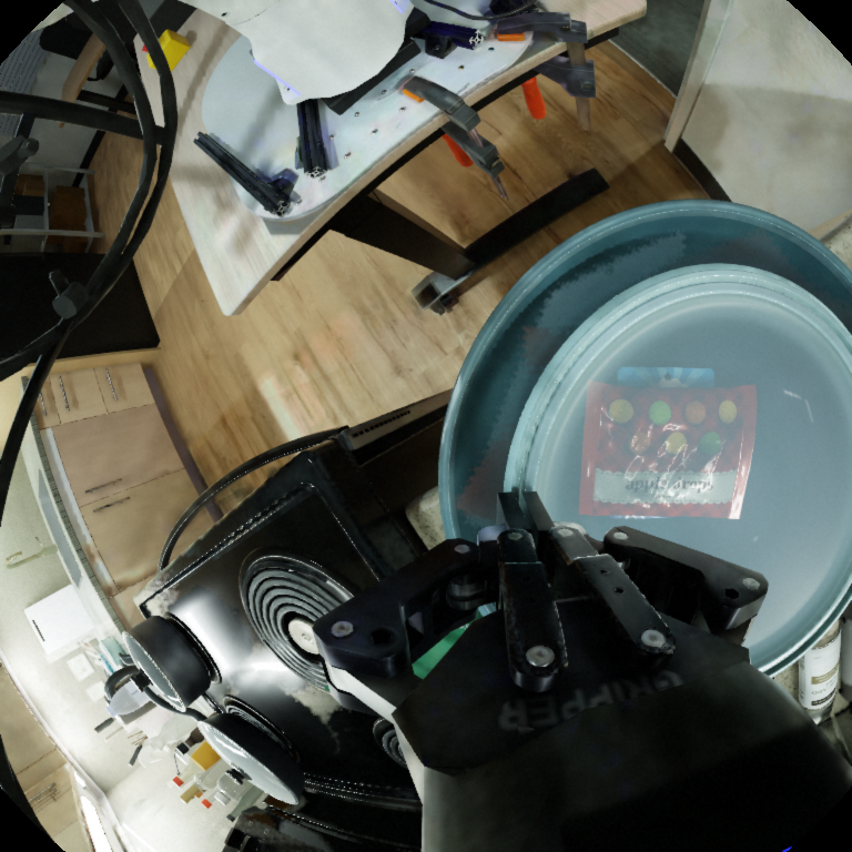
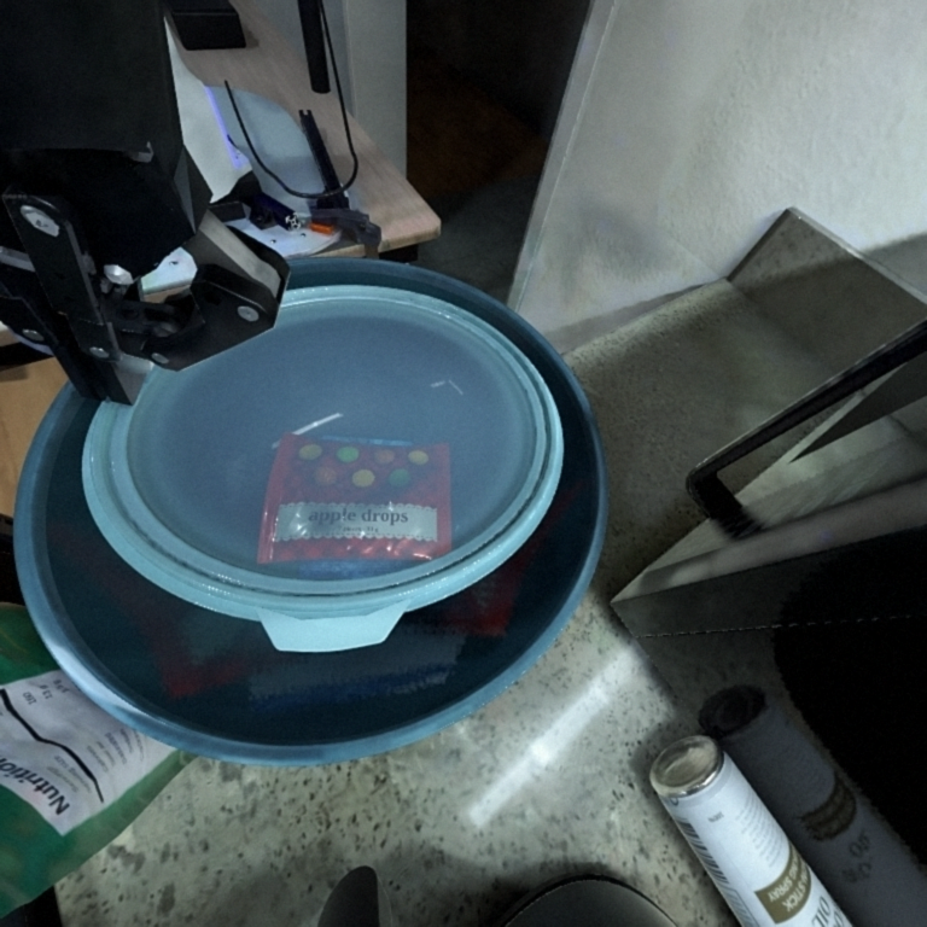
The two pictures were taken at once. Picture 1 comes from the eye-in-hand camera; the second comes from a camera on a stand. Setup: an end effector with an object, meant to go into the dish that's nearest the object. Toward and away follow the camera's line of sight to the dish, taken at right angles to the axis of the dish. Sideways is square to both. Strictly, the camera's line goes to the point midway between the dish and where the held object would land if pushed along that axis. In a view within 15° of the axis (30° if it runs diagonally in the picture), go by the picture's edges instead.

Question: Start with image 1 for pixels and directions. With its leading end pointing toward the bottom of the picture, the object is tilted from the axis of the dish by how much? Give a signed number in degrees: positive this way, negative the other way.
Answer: 8.0

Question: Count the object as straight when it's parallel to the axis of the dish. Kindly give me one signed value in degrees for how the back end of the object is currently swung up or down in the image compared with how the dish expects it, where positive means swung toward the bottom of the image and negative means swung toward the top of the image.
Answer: -8.0°

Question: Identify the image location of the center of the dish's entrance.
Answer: x=715, y=501

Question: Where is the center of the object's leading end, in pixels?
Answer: x=724, y=513

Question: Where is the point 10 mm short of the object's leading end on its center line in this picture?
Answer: x=731, y=518

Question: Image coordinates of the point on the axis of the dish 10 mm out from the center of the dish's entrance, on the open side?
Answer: x=721, y=508

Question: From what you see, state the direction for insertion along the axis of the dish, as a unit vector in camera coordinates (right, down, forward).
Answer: [0.37, -0.20, 0.91]

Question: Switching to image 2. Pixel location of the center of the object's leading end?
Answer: x=351, y=416

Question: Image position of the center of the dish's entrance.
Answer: x=354, y=431

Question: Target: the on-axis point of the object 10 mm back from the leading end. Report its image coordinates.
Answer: x=349, y=402

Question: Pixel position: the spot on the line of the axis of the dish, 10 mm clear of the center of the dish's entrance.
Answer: x=352, y=421

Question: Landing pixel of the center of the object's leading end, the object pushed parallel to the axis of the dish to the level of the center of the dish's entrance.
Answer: x=354, y=431

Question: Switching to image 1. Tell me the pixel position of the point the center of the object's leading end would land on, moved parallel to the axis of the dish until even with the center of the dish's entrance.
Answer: x=715, y=501

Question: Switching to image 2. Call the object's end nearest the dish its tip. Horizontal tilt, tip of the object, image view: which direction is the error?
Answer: Left
